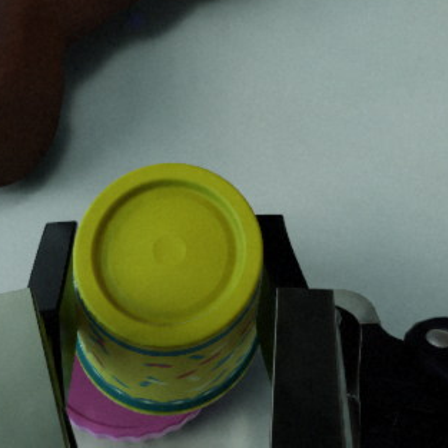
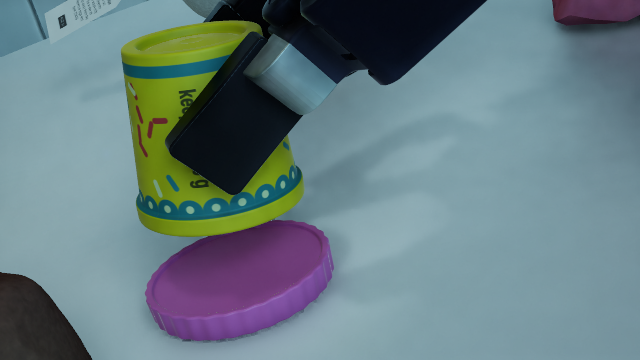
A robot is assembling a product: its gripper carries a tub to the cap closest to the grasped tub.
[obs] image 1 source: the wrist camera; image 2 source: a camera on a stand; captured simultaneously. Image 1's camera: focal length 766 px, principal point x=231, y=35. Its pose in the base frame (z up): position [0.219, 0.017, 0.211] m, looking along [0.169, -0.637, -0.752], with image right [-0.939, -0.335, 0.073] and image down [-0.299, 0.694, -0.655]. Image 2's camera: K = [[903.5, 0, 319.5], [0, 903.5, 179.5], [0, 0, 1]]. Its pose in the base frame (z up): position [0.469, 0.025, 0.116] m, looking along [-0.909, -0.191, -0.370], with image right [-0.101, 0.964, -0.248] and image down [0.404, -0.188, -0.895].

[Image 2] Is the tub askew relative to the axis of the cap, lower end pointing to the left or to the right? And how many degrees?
Left, 7°
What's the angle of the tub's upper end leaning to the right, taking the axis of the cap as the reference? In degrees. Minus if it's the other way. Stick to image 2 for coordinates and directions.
7
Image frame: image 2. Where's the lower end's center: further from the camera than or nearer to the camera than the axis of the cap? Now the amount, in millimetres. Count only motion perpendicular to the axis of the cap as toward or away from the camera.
Further, 9 mm
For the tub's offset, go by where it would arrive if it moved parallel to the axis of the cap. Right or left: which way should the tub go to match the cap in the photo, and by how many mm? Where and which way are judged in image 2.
Left, 2 mm
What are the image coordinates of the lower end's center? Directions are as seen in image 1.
x=168, y=311
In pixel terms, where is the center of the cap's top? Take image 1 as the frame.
x=134, y=328
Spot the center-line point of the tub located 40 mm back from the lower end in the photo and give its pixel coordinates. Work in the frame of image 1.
x=169, y=259
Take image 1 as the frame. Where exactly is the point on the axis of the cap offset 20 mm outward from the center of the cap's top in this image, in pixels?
x=133, y=298
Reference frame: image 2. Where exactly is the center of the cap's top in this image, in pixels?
x=237, y=268
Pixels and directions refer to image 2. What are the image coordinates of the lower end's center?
x=222, y=201
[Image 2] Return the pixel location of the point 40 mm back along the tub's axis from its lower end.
x=195, y=62
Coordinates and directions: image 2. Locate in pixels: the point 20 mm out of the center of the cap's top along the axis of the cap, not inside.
x=216, y=204
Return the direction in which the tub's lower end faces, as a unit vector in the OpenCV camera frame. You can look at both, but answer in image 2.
[0.14, 0.92, 0.35]
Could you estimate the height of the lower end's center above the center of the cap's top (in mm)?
17 mm
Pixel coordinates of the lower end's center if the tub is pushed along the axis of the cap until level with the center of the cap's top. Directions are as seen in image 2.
x=239, y=253
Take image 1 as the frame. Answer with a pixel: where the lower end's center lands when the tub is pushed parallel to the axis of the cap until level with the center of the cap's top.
x=168, y=336
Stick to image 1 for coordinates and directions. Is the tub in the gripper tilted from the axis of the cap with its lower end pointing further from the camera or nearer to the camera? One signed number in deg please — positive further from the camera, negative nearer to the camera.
7
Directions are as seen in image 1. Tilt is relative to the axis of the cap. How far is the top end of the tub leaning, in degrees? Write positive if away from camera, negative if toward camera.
-7°
